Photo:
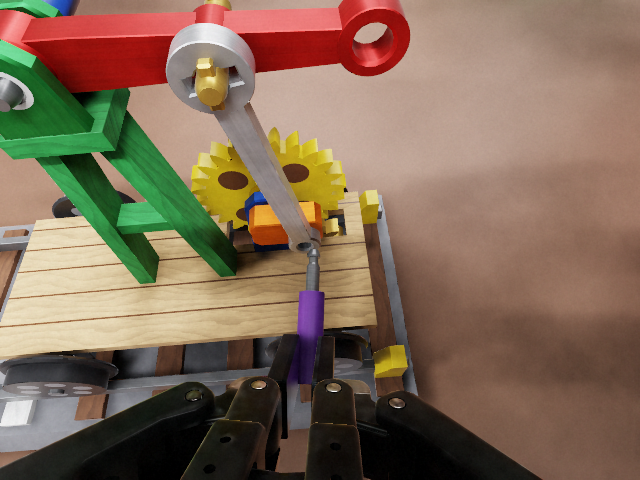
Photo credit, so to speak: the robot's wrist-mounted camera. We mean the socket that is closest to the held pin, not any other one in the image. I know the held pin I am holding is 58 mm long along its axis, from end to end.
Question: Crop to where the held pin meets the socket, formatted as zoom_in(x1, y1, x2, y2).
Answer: zoom_in(250, 220, 360, 330)
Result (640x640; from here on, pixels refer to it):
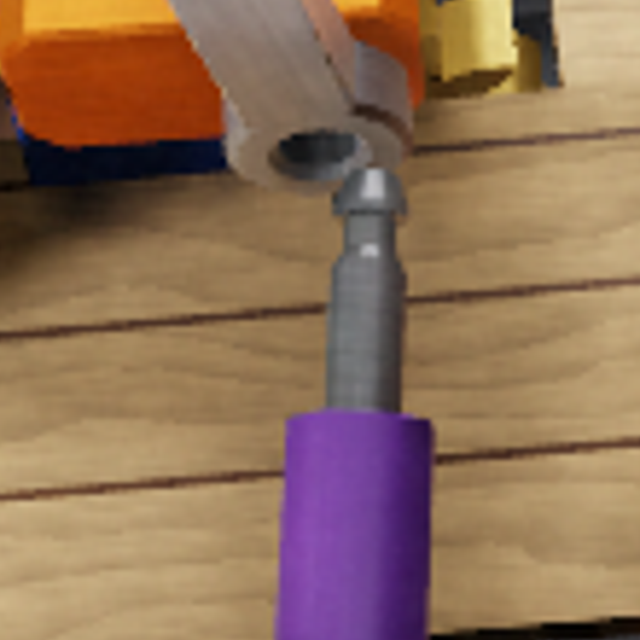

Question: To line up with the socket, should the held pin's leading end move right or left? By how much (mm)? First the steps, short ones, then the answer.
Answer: Leading end at (373, 175), socket at (319, 155)
Gap along the axis ≈ 2.1 mm
Pushed straight in, it lands at (371, 151)
Its miss has a component of 51.8 px right
Scale that way ≈ 12.61 px/mm
Offset = 51.8 / 12.61 = 4.1 mm
So: 4.1 mm left

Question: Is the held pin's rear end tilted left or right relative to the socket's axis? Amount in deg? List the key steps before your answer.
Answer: Leading end at (373, 175)
30 mm back along its center line: (355, 559)
If it were straight, that would be at (399, 541)
The difference has a component of 44.7 px left
At about 13.6 px/mm, that's 44.7 / 13.6 = 3.3 mm
Its rear end leans asin(3.3 / 30) = 6° that way, so its leading end points right
So: 6° left

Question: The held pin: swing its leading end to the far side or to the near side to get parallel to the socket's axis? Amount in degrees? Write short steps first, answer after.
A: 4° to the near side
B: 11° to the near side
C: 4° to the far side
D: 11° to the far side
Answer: If it were straight, the held pin would be seen about 62° from end-on
It's seen about 73° from end-on
Its rear end leans 73 - 62 = 11° to the far side, so its leading end points to the near side
So: D
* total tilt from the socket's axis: 12°
